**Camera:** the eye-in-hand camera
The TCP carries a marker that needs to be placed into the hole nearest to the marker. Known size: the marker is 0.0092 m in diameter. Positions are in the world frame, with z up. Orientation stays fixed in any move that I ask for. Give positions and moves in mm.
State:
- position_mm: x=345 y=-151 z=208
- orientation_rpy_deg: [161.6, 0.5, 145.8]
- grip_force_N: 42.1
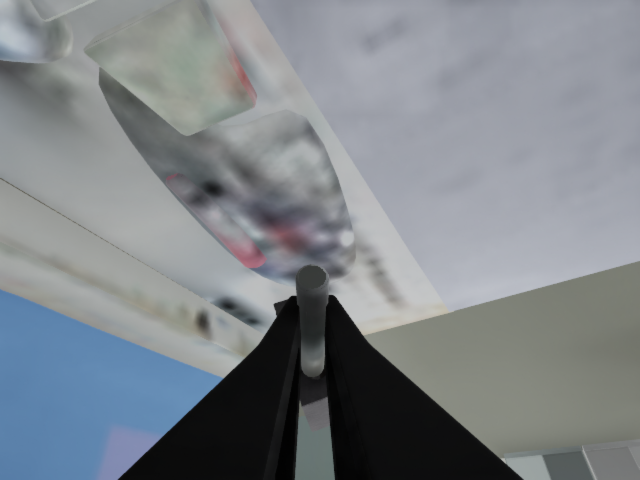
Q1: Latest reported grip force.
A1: 42.1 N
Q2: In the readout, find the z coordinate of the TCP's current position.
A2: 208
